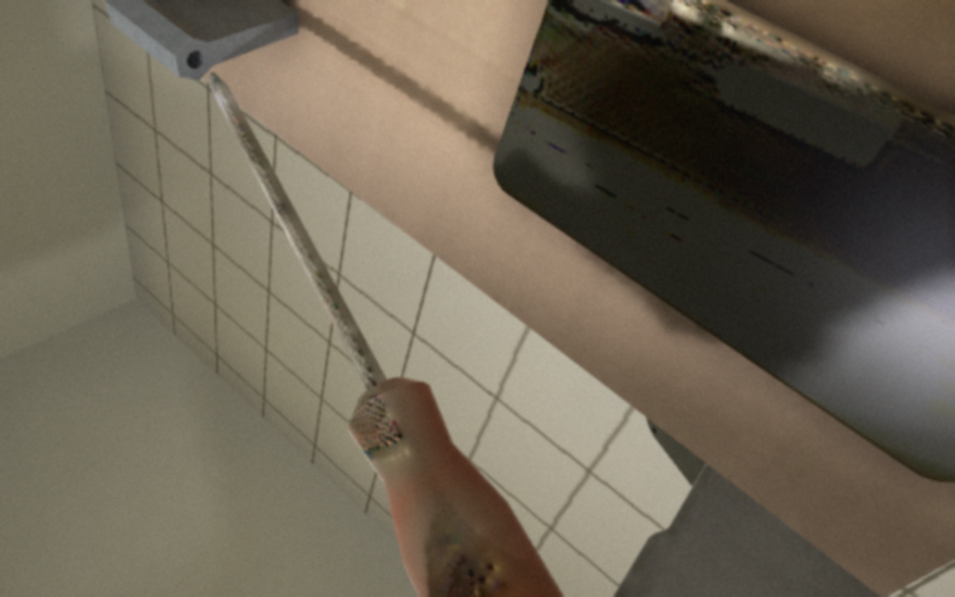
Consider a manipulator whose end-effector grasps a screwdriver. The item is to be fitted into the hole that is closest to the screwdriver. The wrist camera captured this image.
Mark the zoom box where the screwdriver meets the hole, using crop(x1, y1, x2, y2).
crop(160, 0, 310, 150)
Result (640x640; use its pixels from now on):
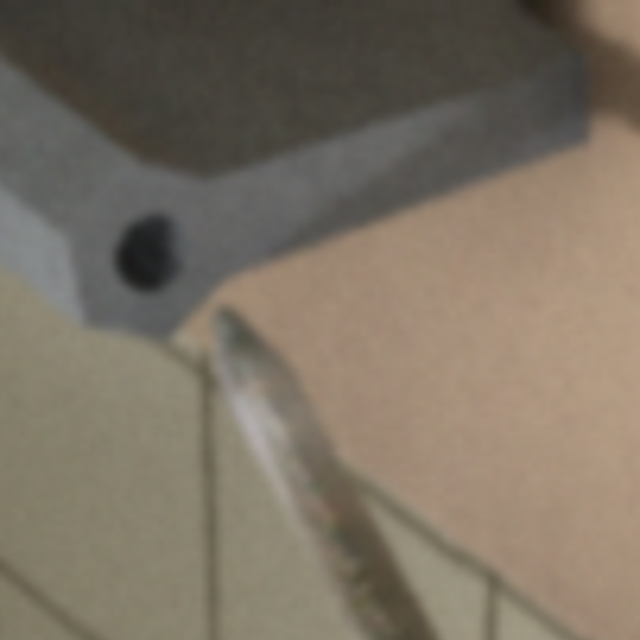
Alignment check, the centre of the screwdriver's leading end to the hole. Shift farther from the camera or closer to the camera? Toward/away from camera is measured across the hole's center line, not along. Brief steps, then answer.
Leading end at [224, 316], hole at [152, 254]
Gap along the axis ≈ 3.0 mm
Pushed straight in, it lands at [199, 297]
Its miss has a component of 64.4 px farther from the camera
Scale that way ≈ 10.92 px/mm
Offset = 64.4 / 10.92 = 5.9 mm
Answer: closer
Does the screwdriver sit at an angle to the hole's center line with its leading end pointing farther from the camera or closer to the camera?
farther
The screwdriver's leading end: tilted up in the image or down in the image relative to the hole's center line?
up
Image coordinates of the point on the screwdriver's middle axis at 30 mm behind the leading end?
[358, 568]
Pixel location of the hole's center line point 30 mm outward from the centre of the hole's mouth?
[412, 454]
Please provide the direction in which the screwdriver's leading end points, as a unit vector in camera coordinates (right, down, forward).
[-0.50, -0.76, 0.42]
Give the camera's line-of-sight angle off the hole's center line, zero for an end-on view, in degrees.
43°
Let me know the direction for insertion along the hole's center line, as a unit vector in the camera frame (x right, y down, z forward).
[-0.75, -0.59, 0.29]
